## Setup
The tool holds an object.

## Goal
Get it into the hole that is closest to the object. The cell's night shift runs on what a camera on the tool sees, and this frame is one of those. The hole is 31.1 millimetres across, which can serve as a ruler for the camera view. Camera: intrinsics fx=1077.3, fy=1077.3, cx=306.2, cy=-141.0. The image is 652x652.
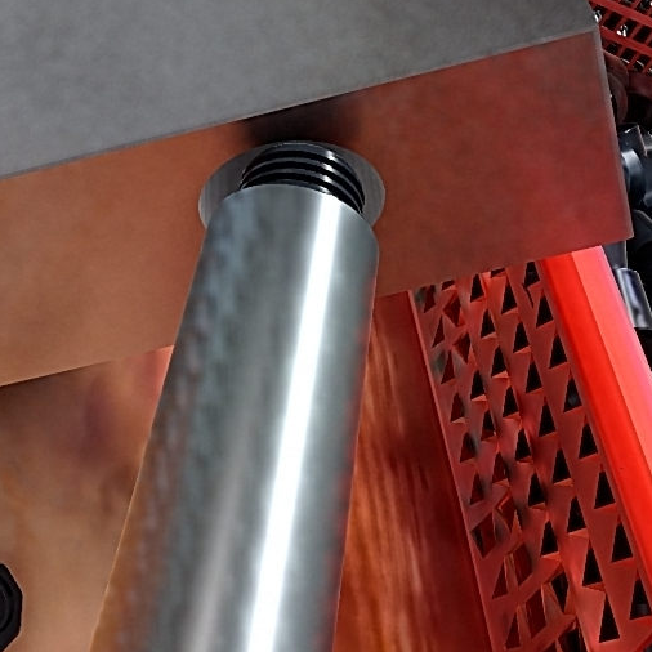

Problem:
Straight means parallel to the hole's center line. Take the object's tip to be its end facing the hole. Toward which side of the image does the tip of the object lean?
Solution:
Right

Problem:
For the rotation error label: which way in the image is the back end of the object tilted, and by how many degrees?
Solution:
Left, 13°

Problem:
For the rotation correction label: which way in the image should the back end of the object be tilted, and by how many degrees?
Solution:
Right, 13°

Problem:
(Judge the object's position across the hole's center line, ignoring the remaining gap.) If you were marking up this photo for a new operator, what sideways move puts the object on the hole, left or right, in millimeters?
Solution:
Left, 2 mm

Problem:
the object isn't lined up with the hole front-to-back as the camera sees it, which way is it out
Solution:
forward, toward the camera
